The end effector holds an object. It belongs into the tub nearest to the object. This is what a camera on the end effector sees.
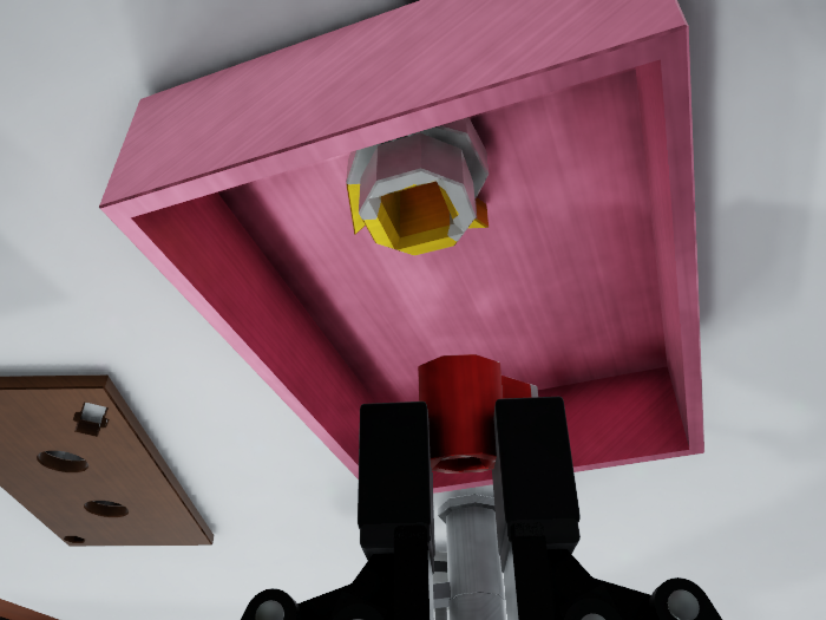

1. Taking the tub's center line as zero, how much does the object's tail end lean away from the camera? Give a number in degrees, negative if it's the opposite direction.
14
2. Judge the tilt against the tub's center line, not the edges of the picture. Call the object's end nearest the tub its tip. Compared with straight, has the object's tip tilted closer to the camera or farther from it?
Closer to the camera.
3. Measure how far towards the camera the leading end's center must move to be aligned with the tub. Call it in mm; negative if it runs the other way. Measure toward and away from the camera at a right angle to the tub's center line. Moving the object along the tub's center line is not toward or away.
-8.3
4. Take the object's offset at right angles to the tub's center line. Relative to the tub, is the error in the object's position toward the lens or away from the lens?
Toward the lens
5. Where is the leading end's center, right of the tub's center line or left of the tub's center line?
Right
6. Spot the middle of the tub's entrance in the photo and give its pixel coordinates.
(471, 359)
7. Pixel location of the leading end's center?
(480, 375)
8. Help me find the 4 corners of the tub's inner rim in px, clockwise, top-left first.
(127, 216), (662, 56), (690, 449), (384, 495)
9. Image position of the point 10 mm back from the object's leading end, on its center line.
(485, 439)
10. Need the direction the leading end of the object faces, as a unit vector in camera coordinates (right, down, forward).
[-0.02, -0.92, 0.39]
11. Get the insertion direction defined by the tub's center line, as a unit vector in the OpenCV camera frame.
[0.00, -0.80, 0.60]
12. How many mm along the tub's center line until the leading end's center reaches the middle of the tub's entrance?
9.0 mm
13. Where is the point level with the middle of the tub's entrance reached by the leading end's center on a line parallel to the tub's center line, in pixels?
(477, 329)
